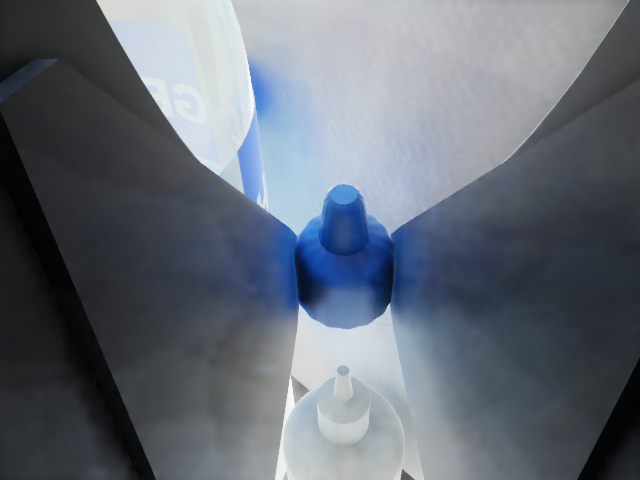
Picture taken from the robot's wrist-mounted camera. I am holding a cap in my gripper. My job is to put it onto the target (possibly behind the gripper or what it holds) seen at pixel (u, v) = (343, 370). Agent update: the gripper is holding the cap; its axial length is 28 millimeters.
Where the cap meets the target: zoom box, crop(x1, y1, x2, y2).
crop(200, 150, 490, 440)
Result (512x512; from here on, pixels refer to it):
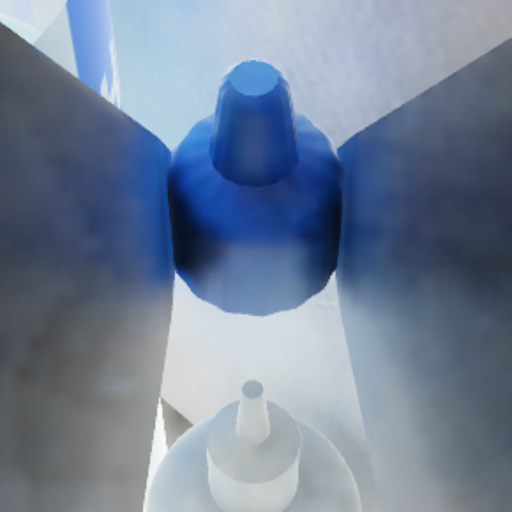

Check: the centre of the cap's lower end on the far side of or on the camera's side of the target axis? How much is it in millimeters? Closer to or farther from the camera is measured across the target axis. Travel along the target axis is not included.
far side, 0.2 mm

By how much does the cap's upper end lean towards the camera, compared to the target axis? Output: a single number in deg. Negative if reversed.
+9

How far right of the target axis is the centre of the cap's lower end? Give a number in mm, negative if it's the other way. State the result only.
+0.4

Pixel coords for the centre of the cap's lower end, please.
(255, 238)

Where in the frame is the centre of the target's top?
(252, 389)

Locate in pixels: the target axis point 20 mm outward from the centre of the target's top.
(252, 302)

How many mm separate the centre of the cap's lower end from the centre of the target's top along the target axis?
31.9 mm

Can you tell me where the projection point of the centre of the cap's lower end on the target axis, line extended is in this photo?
(251, 240)

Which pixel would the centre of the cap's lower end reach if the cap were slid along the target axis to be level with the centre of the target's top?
(255, 387)
